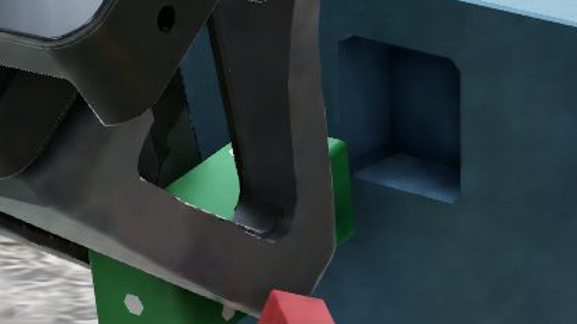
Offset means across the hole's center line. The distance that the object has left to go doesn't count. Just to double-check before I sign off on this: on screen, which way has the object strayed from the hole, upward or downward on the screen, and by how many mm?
Downward, 1.9 mm
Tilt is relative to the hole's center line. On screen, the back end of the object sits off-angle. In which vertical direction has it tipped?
Down
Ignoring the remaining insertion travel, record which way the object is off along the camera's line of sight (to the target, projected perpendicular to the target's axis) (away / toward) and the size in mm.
Away, 11.4 mm
